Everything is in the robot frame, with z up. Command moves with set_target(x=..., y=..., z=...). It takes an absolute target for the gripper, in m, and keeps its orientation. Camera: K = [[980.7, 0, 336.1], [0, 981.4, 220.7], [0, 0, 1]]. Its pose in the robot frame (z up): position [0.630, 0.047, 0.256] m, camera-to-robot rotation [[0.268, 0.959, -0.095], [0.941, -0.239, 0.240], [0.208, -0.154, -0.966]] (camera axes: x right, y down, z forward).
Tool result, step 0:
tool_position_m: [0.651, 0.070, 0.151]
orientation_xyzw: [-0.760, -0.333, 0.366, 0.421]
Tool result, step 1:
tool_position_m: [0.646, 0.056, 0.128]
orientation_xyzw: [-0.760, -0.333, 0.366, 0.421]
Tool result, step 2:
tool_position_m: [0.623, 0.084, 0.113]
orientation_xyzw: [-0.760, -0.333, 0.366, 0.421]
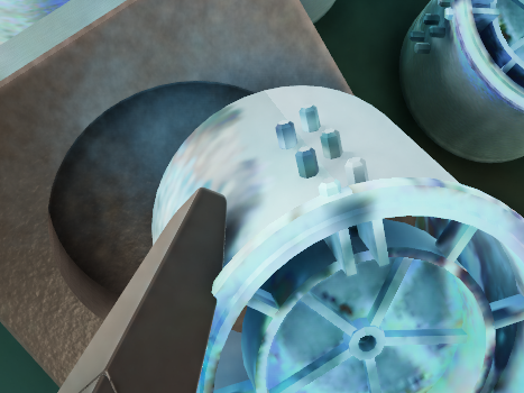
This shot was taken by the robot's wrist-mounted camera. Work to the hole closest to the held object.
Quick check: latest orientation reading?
[-0.760, -0.333, 0.366, 0.421]
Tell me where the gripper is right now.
[0.623, 0.084, 0.113]
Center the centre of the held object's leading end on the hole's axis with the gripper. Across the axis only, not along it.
set_target(x=0.623, y=0.068, z=0.112)
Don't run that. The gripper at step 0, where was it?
[0.651, 0.070, 0.151]
